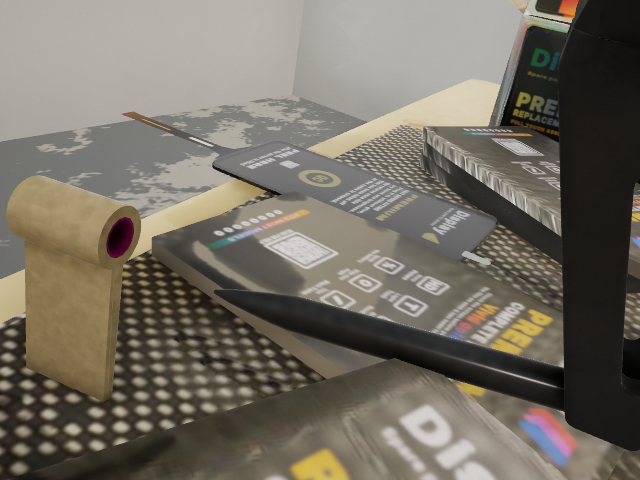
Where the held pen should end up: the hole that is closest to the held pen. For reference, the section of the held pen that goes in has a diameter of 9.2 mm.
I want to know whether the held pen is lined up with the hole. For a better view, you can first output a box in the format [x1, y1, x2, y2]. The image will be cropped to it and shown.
[30, 120, 350, 440]
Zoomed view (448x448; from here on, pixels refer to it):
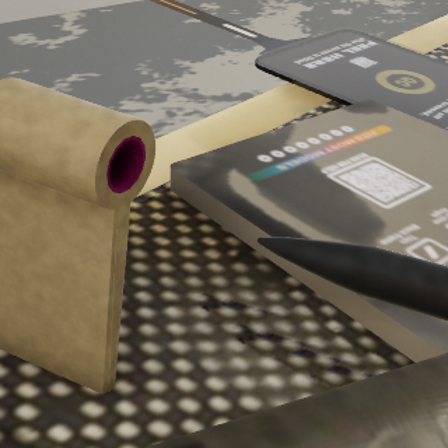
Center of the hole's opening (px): (126, 164)
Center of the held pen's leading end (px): (258, 240)
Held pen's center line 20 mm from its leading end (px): (355, 267)
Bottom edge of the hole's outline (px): (116, 189)
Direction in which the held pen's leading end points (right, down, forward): [-0.92, -0.21, 0.32]
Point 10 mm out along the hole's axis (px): (170, 180)
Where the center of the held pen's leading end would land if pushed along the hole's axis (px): (127, 192)
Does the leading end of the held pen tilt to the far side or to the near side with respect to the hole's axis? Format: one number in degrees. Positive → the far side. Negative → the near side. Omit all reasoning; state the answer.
4.6
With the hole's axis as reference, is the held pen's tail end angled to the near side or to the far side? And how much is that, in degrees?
4.6 degrees to the near side
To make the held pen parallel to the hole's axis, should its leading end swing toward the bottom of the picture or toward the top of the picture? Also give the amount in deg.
3.8 degrees up
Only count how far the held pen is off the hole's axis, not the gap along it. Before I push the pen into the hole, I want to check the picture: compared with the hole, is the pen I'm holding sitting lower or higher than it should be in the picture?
lower
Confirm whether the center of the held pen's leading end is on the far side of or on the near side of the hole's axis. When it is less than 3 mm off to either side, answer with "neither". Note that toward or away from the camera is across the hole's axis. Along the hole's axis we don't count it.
Far side
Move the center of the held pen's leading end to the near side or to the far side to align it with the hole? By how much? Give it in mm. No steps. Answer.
4 mm to the near side
